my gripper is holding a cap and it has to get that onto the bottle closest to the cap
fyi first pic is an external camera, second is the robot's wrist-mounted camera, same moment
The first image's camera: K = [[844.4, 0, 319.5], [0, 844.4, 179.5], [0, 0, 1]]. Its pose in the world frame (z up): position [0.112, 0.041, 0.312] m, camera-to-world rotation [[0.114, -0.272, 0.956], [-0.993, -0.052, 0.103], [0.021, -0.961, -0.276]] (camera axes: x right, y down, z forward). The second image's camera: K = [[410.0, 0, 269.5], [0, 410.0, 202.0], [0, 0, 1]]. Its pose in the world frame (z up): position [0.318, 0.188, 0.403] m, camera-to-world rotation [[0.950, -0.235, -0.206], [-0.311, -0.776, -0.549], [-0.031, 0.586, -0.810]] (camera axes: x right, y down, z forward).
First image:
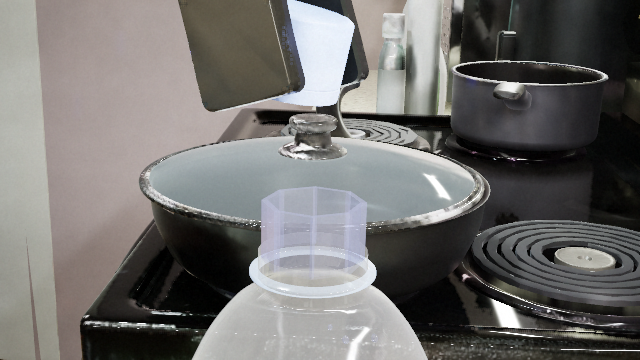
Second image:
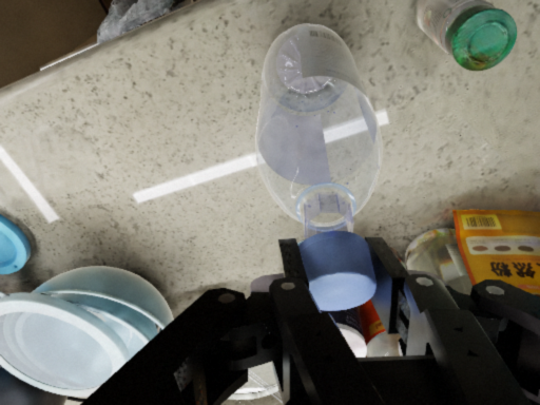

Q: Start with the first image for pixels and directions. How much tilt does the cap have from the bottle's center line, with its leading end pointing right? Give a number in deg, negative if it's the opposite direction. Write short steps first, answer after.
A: Leading end at [273, 85]
10 mm back along its center line: [283, 43]
If it were straight, that would be at [273, 42]
The difference has a component of 9.6 px right
At about 4.42 px/mm, that's 9.6 / 4.42 = 2.2 mm
Its back end leans asin(2.2 / 10) = 13° that way, so its leading end points left
=> -13
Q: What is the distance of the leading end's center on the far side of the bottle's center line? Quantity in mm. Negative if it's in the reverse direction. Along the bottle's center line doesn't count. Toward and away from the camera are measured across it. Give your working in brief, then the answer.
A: The first image: leading end at [273, 85], bottle at [314, 201]
The second image: leading end at [331, 253], bottle at [328, 229]
Let g be the gap along the axis, d the offset away from the first image's camera, and s the offset to the right in the first image
s ≈ -9.8 mm
In the first image it looks 26.3 mm out along the axis: 0.95 g + 0.3 d + 0.01 s = 26.3
In the second image it looks -0.1 mm across the axis (right is positive): 0.96 d + 0.27 s = -0.1
Solving: g = 26.9 mm, d = 2.7 mm
=> 2.7
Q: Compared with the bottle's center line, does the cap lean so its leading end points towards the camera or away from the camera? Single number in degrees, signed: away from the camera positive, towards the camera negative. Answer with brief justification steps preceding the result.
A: If it were straight, the cap would be seen about 80° from end-on
It's seen about 78° from end-on
Its back end leans 80 - 78 = 2° towards the camera, so its leading end points away from the camera
=> 2
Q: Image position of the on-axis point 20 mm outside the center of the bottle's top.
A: [315, 118]
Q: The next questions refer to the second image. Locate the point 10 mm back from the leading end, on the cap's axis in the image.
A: [334, 274]
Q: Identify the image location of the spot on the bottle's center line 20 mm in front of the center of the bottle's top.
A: [332, 259]
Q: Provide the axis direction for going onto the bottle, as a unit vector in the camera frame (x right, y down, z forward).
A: [0.03, -0.59, 0.81]
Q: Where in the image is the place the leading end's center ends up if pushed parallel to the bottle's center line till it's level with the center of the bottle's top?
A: [326, 213]
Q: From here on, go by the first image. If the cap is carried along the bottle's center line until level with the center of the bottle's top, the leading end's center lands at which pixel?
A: [272, 197]
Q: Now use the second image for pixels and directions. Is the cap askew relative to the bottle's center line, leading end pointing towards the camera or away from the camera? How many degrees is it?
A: 13° towards
